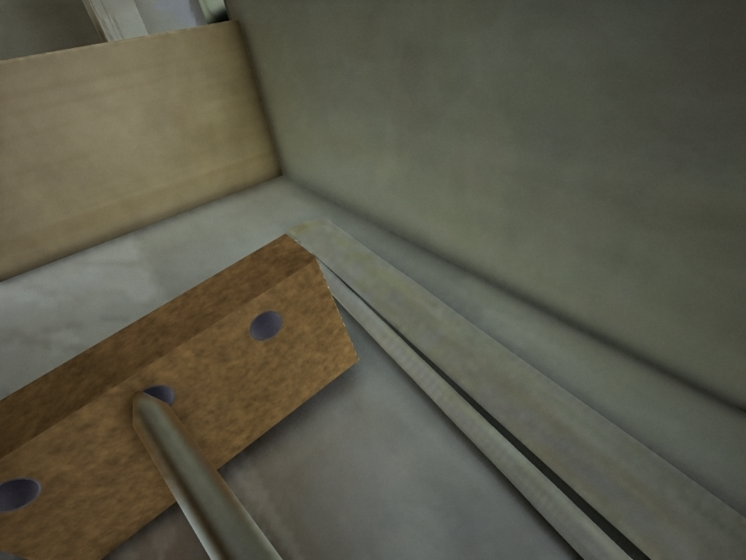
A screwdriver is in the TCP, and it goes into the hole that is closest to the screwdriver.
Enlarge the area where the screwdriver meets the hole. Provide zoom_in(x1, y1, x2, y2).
zoom_in(70, 350, 280, 560)
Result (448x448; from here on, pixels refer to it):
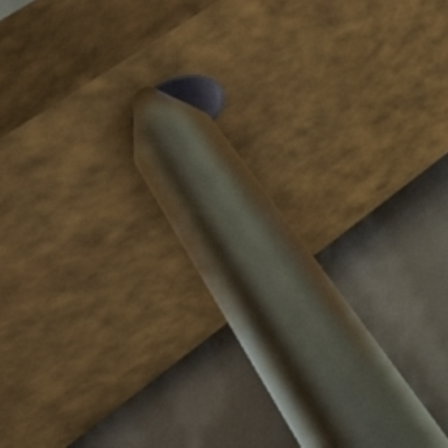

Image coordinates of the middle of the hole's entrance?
(179, 109)

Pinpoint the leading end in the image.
(144, 96)

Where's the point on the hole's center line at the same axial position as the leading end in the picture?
(181, 117)

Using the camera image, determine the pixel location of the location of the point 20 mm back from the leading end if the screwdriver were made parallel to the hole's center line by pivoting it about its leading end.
(188, 261)

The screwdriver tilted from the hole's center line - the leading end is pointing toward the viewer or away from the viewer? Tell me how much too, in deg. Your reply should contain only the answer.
4° away

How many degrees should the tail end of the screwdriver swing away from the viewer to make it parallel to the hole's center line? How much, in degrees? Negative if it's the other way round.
4

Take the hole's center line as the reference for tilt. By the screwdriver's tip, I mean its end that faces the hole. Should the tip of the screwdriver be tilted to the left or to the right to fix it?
The tip should be tilted to the right.

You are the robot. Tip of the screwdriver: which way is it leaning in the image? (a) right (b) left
b

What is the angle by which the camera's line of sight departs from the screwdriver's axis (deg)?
37

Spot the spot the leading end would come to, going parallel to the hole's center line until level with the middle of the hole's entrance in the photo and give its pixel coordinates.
(142, 88)

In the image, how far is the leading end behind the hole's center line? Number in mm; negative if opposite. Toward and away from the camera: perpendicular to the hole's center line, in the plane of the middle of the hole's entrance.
-4.0

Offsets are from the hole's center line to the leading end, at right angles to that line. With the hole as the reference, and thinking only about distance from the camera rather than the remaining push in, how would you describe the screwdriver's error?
Closer to the camera than the target
